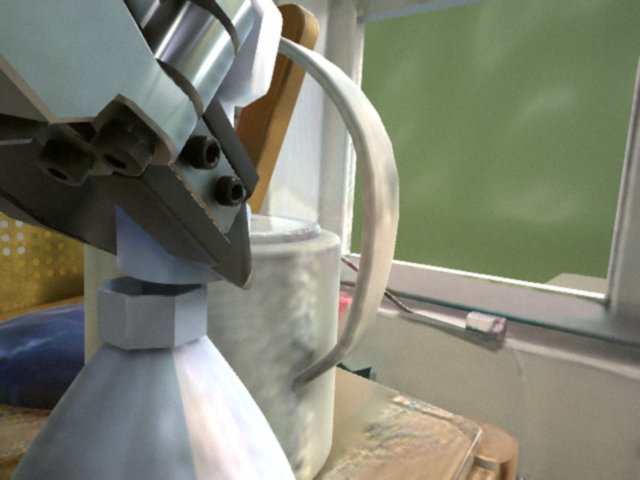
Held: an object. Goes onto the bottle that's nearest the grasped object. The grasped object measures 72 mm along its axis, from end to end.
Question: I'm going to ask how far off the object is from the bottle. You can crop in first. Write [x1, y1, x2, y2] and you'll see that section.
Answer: [10, 150, 310, 450]
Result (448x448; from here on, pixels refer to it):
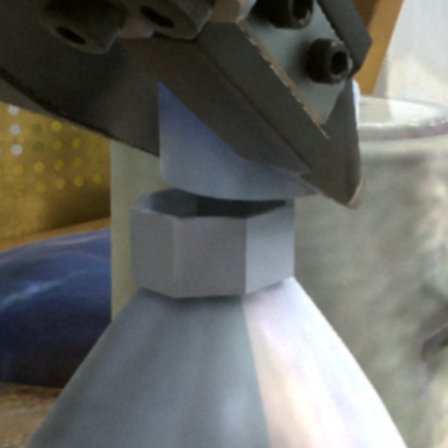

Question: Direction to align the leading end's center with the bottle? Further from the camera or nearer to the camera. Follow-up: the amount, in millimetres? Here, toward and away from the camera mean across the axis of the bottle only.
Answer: 1.9 mm nearer

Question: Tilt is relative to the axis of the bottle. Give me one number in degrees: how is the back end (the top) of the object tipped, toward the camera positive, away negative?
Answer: +7°

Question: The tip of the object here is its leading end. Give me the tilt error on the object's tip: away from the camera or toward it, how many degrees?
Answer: Away from the camera, 7°

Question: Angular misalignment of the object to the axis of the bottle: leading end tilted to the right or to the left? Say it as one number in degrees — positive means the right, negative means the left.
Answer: 0

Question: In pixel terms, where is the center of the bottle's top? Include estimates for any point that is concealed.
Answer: [217, 199]

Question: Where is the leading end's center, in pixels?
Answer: [261, 167]

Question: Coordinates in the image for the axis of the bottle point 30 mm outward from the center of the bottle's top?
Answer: [218, 20]

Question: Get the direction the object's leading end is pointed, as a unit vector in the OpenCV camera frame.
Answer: [-0.09, 0.96, 0.26]

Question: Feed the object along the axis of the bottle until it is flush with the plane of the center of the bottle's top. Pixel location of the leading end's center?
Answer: [261, 196]
